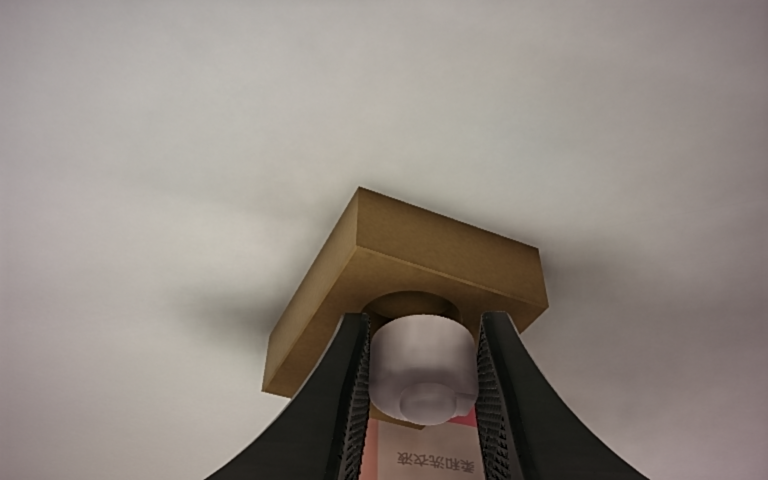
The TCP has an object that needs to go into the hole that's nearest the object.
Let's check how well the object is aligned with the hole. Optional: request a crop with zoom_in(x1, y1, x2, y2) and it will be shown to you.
zoom_in(310, 220, 570, 480)
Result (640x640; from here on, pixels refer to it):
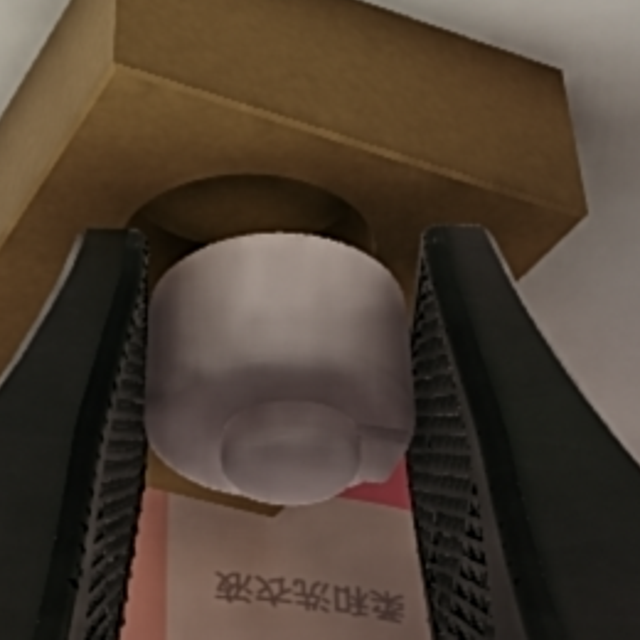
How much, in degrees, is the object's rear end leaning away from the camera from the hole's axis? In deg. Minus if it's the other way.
0
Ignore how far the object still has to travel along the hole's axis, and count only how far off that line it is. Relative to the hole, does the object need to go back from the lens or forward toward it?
Back from the lens, 4.5 mm.
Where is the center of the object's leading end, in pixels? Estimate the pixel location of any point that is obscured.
[276, 306]
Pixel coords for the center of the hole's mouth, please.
[245, 255]
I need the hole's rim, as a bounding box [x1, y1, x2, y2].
[117, 174, 375, 328]
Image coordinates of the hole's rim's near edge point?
[243, 173]
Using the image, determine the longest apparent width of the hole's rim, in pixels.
259 px
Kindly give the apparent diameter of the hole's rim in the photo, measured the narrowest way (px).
155 px
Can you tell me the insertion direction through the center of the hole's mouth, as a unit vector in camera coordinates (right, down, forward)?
[0.01, -0.73, 0.68]
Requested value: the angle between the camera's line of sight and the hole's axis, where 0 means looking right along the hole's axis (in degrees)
53°
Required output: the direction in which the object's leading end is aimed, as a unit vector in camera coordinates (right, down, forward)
[0.02, -0.73, 0.69]
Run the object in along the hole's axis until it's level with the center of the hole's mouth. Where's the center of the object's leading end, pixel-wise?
[274, 228]
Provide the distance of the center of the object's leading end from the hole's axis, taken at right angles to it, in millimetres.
5.4 mm
